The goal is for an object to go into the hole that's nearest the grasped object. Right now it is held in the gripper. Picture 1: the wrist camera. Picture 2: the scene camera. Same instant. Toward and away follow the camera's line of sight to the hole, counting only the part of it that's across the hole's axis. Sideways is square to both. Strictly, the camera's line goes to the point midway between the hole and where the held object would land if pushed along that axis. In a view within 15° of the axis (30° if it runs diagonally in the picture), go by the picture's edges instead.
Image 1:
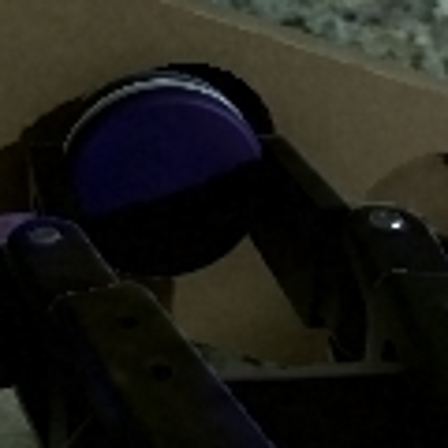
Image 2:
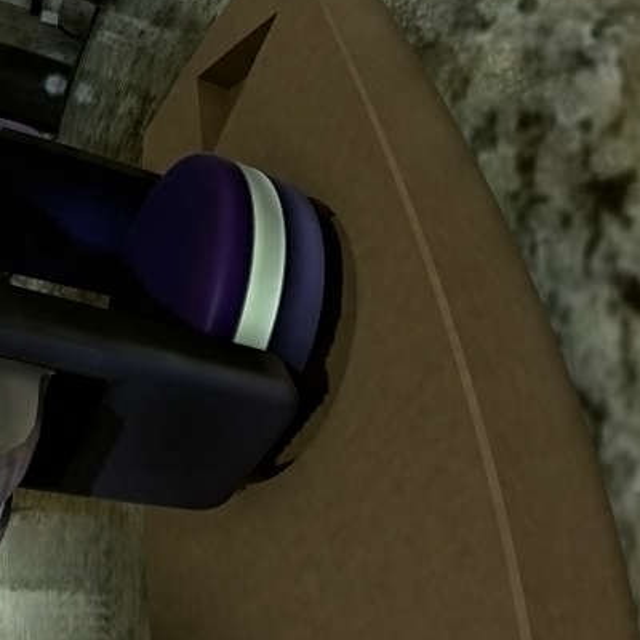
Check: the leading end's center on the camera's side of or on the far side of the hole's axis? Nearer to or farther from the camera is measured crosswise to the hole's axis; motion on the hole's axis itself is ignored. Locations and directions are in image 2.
far side
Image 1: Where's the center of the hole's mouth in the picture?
(179, 156)
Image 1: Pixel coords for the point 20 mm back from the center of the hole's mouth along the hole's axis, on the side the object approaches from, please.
(204, 199)
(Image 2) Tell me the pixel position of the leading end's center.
(239, 312)
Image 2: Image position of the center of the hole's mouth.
(256, 335)
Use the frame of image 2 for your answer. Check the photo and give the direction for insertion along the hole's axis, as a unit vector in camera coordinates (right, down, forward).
[0.85, 0.18, 0.50]
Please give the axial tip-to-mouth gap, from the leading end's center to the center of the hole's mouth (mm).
0.6 mm
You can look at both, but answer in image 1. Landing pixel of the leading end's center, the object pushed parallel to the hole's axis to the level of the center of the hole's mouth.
(150, 160)
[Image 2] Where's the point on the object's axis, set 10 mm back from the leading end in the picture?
(177, 296)
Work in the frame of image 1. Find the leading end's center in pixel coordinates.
(151, 161)
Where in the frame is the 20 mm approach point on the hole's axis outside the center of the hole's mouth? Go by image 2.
(120, 301)
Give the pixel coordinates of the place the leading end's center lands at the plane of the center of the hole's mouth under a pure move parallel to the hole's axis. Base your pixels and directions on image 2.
(242, 313)
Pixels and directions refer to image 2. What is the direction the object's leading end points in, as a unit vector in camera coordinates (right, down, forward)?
[0.85, 0.18, 0.50]
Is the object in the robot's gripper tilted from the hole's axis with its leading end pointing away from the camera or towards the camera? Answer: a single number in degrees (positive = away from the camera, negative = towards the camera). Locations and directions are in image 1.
0
